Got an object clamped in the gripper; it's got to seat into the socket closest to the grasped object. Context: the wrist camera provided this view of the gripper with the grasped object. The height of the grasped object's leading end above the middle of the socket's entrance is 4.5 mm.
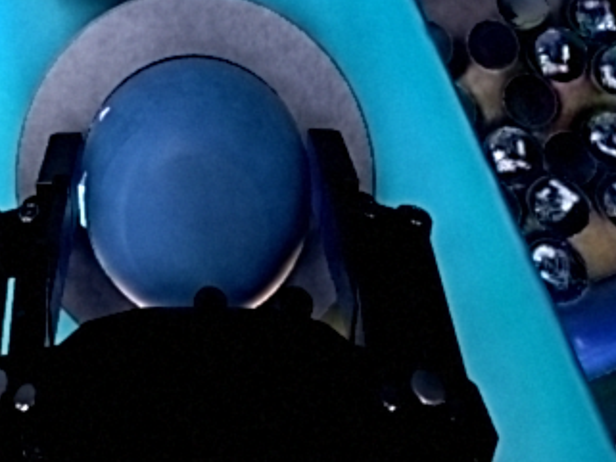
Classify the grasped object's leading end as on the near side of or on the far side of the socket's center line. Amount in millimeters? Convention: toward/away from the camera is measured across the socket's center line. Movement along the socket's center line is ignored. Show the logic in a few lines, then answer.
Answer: Leading end at [194, 172], socket at [194, 171]
Gap along the axis ≈ 4.5 mm
Pushed straight in, it lands at [194, 167]
Its miss has a component of 4.1 px to the near side
Scale that way ≈ 3.78 px/mm
Offset = 4.1 / 3.78 = 1.1 mm
Answer: 1.1 mm to the near side

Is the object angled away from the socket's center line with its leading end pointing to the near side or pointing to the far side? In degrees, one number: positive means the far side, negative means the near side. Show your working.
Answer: If it were straight, the object would be seen about 15° from end-on
It's seen about 20° from end-on
Its tail end leans 20 - 15 = 5° to the far side, so its leading end points to the near side
Answer: -5
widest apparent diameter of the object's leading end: 235 px
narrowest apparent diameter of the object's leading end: 224 px
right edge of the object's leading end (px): [307, 168]
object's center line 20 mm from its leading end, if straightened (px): [195, 196]
